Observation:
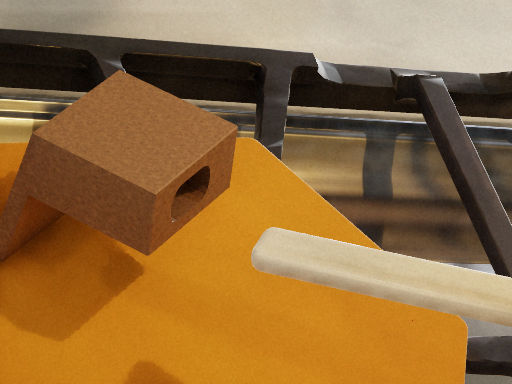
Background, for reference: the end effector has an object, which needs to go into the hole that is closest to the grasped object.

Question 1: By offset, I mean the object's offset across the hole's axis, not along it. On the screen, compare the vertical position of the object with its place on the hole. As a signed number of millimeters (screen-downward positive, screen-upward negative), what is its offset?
+5.1 mm
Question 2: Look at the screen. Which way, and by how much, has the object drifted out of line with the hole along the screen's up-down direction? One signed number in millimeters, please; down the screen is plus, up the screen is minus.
+5.1 mm
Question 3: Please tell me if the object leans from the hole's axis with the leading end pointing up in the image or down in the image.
down
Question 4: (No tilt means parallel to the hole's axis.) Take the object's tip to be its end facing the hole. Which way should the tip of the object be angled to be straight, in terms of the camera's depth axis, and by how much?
Away from the camera, 4°
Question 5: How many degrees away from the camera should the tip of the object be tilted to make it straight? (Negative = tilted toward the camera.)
4°
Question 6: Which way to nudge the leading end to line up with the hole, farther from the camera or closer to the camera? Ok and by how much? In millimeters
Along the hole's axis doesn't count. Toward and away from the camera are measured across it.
5.0 mm farther
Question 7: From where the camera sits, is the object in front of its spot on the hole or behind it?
in front
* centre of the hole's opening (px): (190, 193)
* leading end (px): (256, 246)
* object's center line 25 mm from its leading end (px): (340, 266)
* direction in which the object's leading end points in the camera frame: [-0.94, -0.21, 0.28]
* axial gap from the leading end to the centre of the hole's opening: 27.5 mm
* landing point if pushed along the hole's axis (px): (176, 206)
